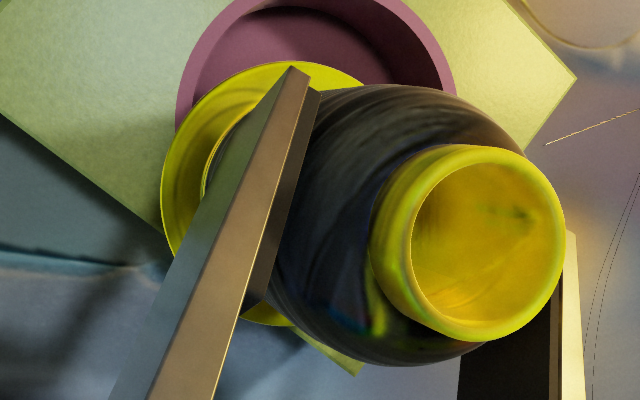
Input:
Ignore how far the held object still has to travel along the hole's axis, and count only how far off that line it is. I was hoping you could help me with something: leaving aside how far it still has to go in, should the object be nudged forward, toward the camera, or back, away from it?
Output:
back
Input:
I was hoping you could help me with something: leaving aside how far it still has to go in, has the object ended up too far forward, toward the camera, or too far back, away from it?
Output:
forward
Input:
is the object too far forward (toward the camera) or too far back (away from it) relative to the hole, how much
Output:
too far forward, 6 mm
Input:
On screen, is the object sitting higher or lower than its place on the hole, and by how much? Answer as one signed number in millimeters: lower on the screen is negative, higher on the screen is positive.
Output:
-21 mm
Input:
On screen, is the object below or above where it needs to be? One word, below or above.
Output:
below
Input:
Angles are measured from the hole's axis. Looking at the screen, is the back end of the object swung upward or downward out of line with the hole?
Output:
upward
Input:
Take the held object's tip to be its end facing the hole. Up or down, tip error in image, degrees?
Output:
Down 1.7°
